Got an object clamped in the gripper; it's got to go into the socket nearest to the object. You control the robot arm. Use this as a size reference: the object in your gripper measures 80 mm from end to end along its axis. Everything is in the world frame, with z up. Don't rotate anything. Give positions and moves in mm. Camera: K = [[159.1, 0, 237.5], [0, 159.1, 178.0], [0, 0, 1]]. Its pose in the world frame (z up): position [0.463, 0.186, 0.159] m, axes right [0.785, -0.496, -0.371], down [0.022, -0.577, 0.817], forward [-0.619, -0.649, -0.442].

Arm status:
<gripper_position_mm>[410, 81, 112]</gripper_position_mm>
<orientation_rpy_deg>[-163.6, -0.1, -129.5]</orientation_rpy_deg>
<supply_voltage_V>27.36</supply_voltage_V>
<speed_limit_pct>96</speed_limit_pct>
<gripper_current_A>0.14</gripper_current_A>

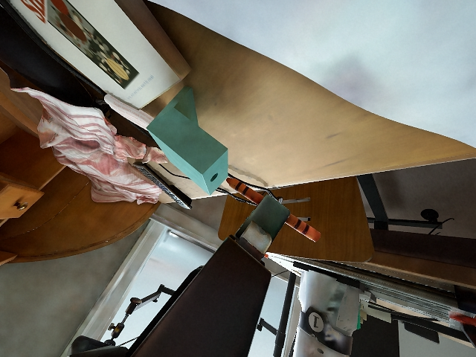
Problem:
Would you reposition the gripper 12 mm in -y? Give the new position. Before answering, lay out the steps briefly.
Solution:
Now at [410, 81, 112]
Move by [0, -12, 0]
x: 410 + 0 = 410
y: 81 - 12 = 69
z: 112 + 0 = 112
=> [410, 69, 112]
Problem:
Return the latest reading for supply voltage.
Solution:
27.36 V
